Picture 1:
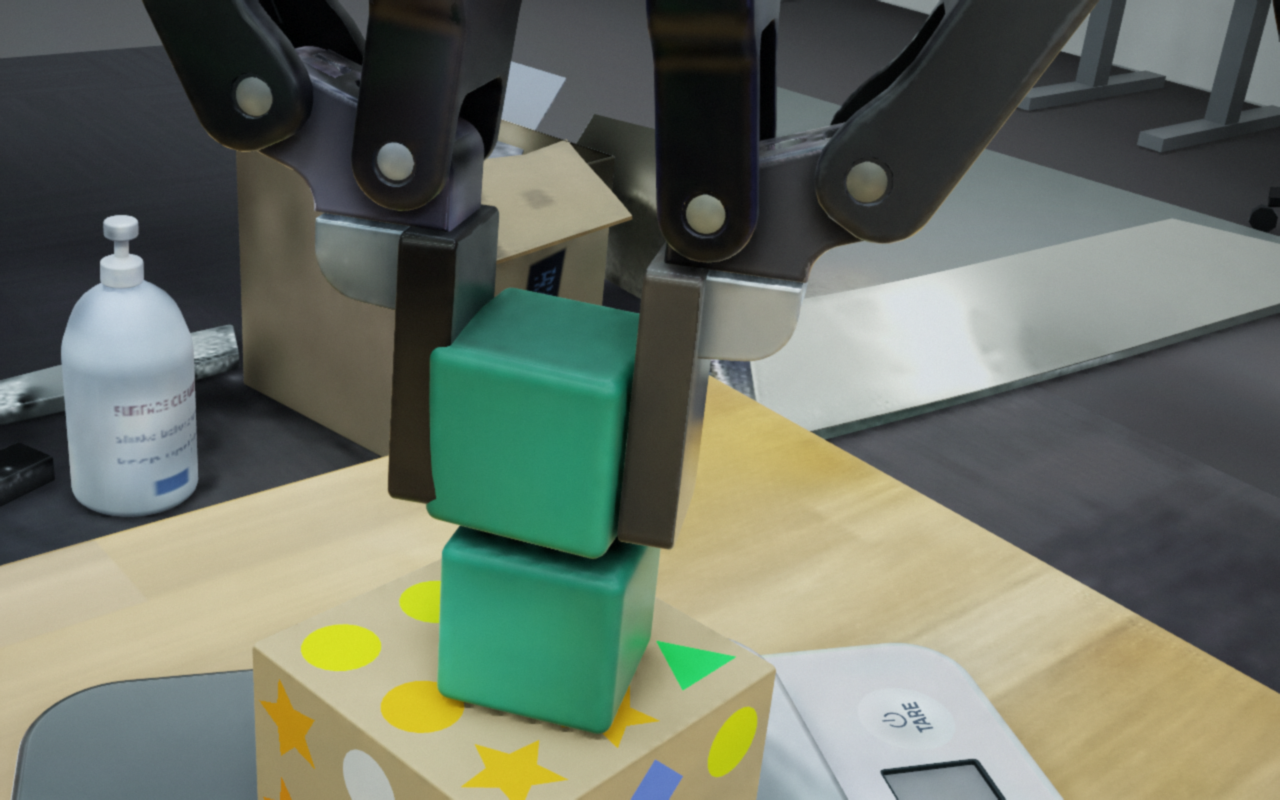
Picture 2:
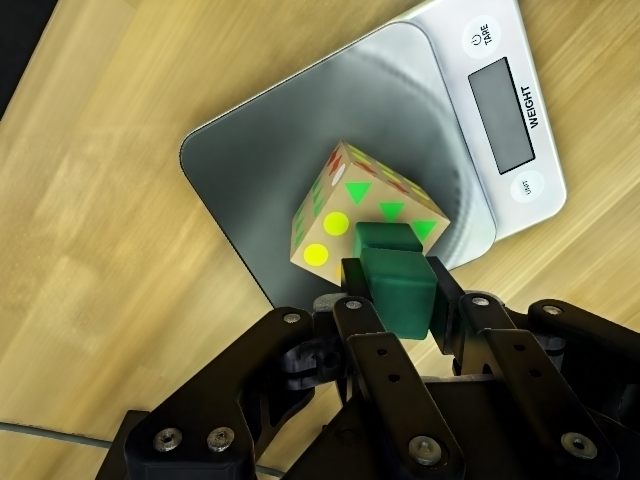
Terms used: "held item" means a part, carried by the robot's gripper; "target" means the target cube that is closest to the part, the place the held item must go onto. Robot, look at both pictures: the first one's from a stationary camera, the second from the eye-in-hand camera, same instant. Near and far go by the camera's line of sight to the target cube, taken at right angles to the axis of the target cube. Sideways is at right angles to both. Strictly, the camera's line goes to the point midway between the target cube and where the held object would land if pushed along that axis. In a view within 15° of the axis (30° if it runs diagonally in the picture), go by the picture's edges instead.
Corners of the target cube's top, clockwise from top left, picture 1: (502, 462), (667, 495), (621, 585), (439, 545)
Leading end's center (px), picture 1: (545, 500)
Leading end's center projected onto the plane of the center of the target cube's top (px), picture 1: (544, 518)
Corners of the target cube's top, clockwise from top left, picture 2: (362, 243), (424, 245), (415, 298), (357, 297)
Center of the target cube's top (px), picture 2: (390, 272)
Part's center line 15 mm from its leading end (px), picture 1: (551, 403)
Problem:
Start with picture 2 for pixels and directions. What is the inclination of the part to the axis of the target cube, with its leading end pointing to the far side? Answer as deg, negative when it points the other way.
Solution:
0
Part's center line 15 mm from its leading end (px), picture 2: (393, 295)
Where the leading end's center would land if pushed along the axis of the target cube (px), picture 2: (385, 272)
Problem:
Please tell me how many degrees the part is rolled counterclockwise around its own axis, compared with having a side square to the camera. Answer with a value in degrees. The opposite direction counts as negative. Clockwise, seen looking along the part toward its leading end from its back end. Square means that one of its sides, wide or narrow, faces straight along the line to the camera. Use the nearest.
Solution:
-28
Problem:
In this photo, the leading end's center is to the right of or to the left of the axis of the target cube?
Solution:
Left
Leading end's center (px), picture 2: (386, 276)
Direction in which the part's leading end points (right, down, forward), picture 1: [-0.09, 0.90, 0.43]
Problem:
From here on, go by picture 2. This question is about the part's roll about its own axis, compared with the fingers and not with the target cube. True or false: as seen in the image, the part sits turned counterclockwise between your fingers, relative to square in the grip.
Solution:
False
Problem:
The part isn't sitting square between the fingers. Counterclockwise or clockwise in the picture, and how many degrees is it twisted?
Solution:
Clockwise, 7°
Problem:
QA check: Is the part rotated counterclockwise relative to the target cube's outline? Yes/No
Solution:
No
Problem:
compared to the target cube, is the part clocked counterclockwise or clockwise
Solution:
clockwise
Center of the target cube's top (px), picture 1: (557, 519)
